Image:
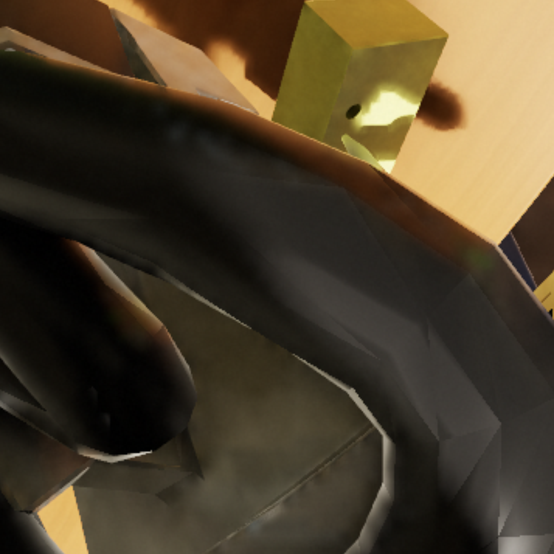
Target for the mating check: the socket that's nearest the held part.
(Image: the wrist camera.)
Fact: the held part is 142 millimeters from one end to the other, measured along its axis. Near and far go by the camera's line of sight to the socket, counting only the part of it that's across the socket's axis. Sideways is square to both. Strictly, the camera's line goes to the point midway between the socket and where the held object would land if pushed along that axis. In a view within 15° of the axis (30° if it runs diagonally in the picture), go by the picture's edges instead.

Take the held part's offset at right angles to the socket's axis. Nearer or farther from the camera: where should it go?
nearer

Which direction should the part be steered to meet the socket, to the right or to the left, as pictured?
It should be steered to the right.

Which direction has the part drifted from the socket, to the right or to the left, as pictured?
It has drifted to the left.

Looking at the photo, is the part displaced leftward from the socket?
Yes
